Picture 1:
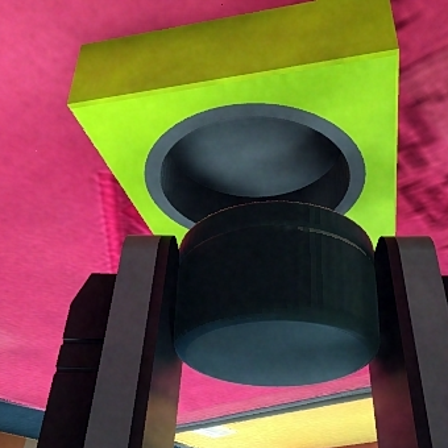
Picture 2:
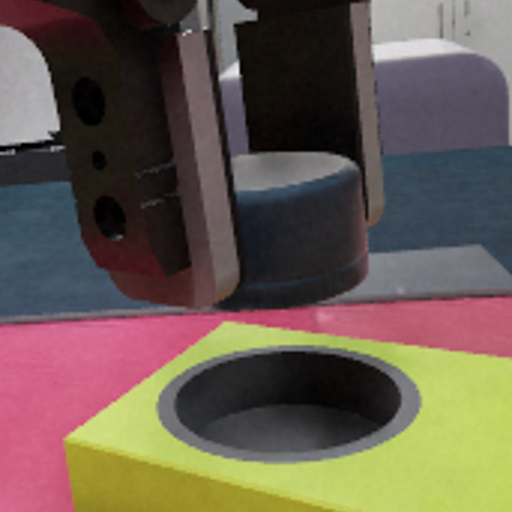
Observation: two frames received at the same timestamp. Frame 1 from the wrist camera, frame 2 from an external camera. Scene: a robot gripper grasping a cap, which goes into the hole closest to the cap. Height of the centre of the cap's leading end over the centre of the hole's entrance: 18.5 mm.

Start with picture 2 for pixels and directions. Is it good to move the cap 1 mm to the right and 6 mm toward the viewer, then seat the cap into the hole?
Yes. It's already straight, so go ahead.
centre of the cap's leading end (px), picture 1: (275, 256)
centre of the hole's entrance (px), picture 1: (254, 185)
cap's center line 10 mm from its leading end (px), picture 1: (275, 311)
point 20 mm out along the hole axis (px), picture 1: (254, 277)
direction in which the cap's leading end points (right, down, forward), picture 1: [0.02, -0.86, 0.50]
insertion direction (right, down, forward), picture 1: [0.01, -0.86, 0.50]
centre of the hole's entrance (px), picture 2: (284, 396)
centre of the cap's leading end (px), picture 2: (266, 276)
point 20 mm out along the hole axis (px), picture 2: (275, 278)
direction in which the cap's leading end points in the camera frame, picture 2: [0.13, 0.95, 0.27]
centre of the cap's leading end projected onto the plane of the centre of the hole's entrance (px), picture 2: (275, 381)
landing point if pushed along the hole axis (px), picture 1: (273, 169)

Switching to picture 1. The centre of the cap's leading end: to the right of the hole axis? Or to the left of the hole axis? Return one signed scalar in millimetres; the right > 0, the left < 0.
4

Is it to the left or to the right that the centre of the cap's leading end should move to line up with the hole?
left
